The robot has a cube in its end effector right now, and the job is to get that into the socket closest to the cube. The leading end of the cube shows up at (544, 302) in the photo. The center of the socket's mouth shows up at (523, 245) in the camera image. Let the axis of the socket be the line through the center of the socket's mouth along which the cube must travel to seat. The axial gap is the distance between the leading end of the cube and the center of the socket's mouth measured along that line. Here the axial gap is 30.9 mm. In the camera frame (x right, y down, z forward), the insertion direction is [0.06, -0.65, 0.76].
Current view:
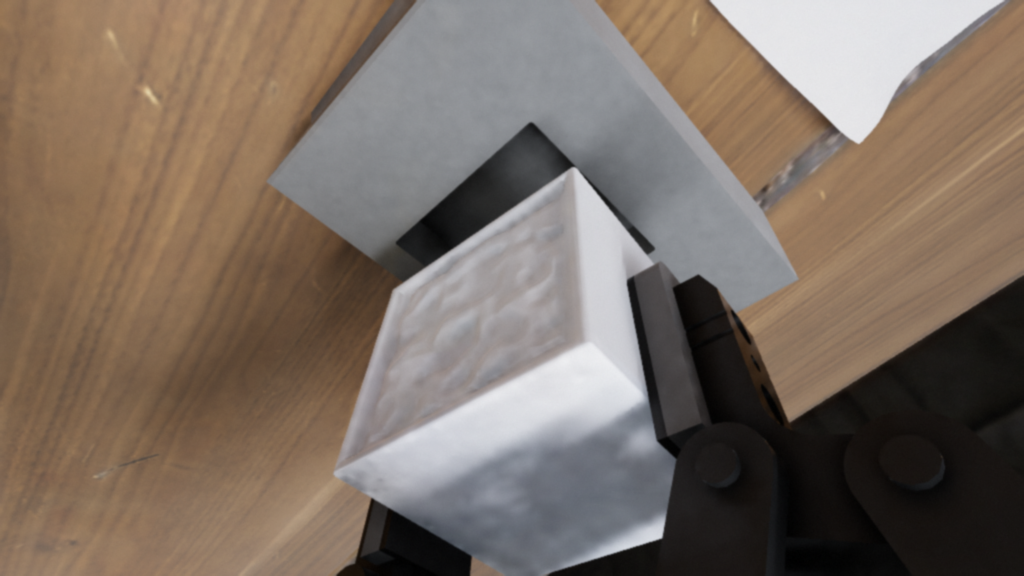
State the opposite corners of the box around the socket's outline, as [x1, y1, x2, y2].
[394, 120, 656, 337]

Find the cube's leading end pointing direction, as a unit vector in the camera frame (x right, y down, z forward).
[0.04, -0.64, 0.77]

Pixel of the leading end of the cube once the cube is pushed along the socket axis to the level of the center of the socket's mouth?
(545, 230)

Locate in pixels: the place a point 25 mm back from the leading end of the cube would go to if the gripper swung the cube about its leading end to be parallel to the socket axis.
(543, 381)

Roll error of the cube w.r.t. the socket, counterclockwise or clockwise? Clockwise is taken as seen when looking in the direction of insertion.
clockwise

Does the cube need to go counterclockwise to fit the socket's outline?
Yes

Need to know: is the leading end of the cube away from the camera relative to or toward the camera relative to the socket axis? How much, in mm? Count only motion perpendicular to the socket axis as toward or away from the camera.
5.9 mm toward

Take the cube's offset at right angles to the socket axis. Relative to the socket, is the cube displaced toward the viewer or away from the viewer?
Toward the viewer
